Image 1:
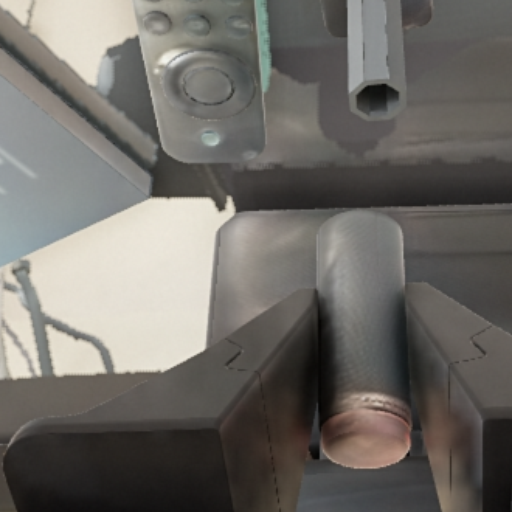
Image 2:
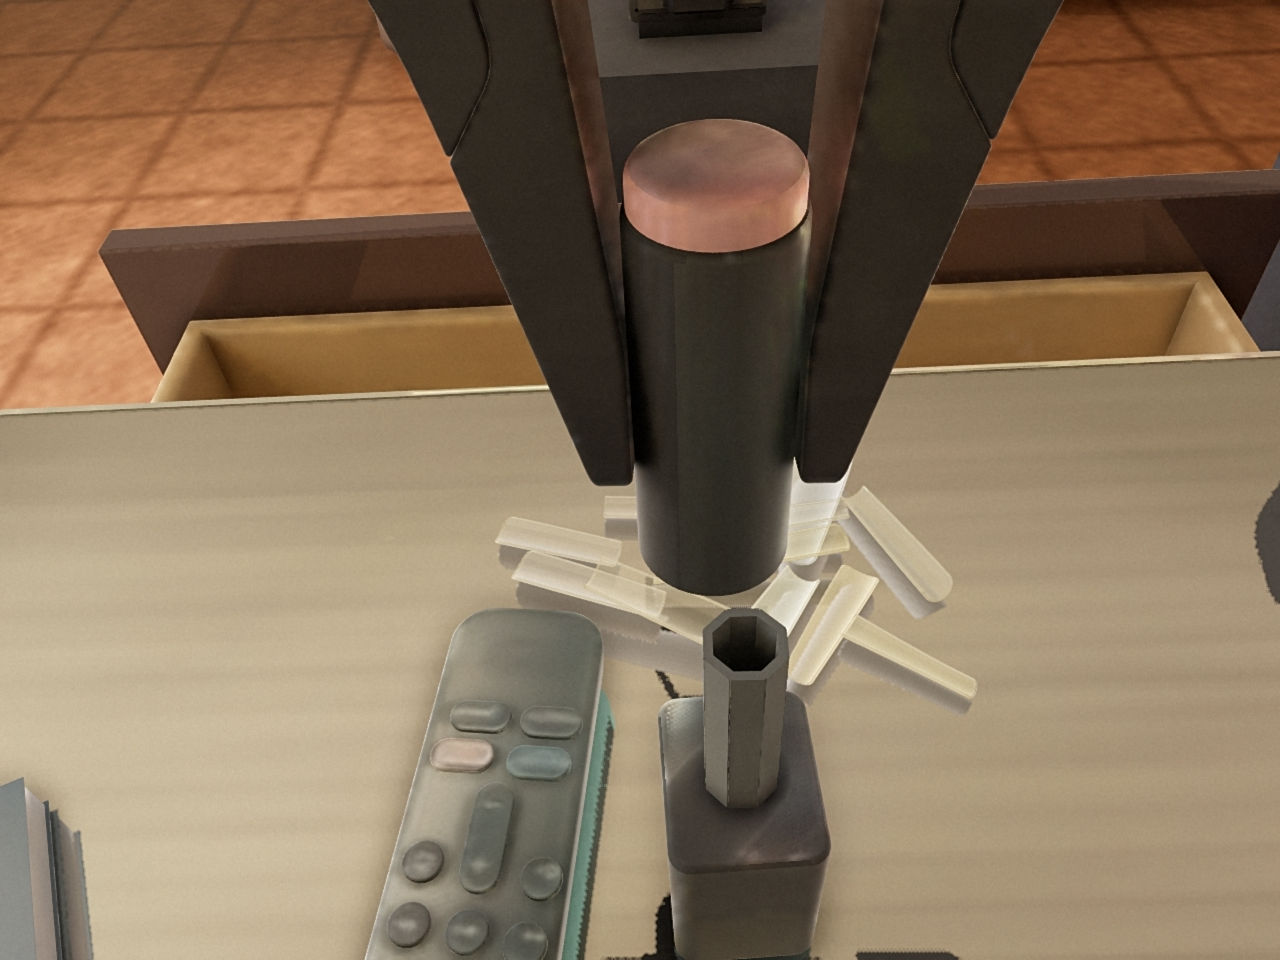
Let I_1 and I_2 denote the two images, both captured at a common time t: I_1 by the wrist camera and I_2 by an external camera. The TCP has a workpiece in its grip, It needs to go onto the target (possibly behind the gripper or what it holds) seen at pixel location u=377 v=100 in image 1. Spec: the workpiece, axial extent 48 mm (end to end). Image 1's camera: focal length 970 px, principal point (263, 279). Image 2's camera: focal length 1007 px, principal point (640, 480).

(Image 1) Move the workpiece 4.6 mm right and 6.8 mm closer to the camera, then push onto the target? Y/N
Yes. It's already straight, so go ahead.
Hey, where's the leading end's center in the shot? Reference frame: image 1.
(359, 237)
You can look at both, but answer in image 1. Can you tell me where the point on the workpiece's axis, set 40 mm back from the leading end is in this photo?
(364, 414)
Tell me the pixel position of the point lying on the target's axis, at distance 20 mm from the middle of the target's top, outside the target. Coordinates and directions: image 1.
(380, 170)
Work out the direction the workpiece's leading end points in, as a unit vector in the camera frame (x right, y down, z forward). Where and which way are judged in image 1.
[0.04, -0.81, 0.59]
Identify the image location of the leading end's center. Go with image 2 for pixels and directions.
(712, 536)
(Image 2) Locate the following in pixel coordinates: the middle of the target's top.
(745, 643)
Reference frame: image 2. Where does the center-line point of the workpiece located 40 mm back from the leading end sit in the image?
(715, 234)
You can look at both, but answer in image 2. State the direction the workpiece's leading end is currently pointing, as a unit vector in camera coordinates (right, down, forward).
[0.05, 0.69, 0.72]
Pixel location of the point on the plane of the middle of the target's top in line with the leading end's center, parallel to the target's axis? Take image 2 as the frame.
(713, 684)
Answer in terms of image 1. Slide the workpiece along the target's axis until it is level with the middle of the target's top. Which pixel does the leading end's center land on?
(357, 123)
